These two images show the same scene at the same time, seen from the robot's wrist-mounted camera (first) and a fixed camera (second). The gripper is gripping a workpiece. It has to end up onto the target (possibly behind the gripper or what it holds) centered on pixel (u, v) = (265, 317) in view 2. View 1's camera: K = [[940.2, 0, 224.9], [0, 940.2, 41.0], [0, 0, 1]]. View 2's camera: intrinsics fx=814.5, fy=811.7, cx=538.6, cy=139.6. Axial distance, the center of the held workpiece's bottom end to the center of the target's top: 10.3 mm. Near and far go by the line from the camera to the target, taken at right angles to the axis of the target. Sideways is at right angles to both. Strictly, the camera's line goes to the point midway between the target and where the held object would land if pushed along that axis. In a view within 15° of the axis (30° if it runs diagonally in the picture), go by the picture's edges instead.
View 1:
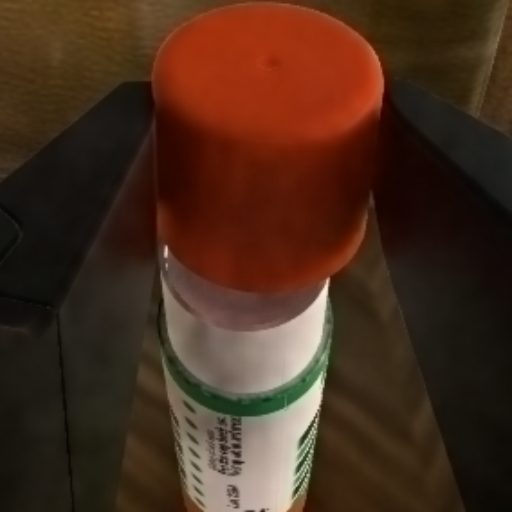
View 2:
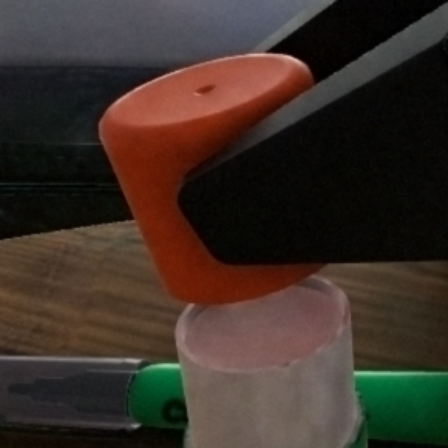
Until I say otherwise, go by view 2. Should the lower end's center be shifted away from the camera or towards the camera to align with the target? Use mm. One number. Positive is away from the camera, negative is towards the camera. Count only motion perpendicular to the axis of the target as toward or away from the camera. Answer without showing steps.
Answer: -2

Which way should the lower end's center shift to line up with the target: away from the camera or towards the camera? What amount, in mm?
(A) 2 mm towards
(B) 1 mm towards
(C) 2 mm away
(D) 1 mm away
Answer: A

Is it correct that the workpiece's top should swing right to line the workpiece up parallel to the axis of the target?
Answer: yes

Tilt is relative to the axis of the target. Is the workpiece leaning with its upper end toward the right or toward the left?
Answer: Its upper end is leaning toward the left.

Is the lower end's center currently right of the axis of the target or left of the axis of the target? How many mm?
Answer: right, 1 mm
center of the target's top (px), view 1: (245, 249)
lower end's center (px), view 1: (260, 211)
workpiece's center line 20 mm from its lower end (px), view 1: (267, 84)
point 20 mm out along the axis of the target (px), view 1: (245, 162)
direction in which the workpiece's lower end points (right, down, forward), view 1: [-0.01, 0.81, 0.59]
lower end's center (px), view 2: (262, 245)
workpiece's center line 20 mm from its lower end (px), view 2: (213, 112)
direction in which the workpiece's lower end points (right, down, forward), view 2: [0.15, 0.89, 0.44]
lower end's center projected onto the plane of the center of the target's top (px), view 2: (268, 308)
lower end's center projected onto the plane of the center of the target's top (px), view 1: (259, 252)
